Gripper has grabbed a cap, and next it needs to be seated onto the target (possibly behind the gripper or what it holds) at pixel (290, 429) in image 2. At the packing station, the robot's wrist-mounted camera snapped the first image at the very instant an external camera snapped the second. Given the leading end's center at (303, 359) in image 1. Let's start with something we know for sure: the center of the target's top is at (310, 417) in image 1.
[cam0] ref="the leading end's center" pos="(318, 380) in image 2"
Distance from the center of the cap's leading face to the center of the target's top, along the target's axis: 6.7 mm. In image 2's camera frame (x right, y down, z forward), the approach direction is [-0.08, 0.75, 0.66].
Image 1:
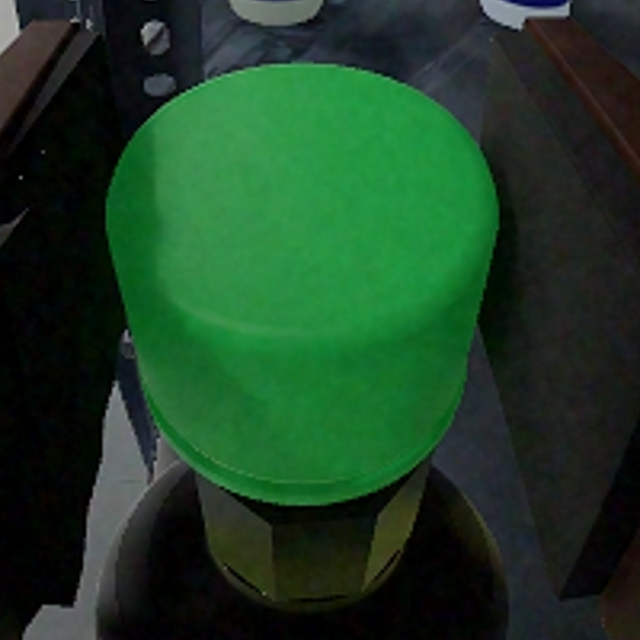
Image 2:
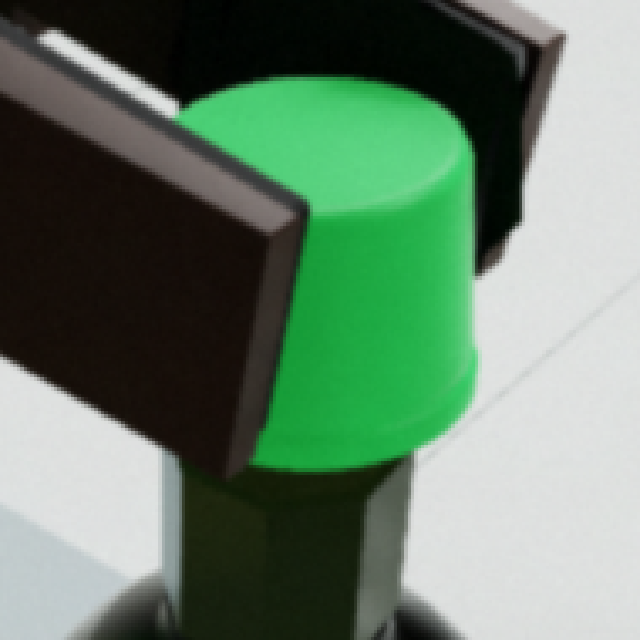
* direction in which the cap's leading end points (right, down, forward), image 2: [0.01, 0.80, 0.60]
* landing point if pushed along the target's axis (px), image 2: (314, 435)

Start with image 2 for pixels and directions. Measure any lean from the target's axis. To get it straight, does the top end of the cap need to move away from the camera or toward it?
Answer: Toward

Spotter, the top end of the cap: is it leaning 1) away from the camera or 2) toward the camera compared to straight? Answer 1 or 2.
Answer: 1

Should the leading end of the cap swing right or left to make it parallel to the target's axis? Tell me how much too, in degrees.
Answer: left, 5°

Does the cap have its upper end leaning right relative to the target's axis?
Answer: no
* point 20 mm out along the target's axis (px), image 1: (315, 282)
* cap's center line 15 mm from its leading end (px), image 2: (314, 241)
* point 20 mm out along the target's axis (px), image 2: (301, 259)
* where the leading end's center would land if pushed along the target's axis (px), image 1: (302, 398)
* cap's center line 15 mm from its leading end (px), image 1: (302, 263)

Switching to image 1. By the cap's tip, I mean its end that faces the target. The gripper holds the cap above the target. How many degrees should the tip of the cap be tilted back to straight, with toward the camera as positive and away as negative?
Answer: +7°

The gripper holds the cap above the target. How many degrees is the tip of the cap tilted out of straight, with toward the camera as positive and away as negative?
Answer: -7°
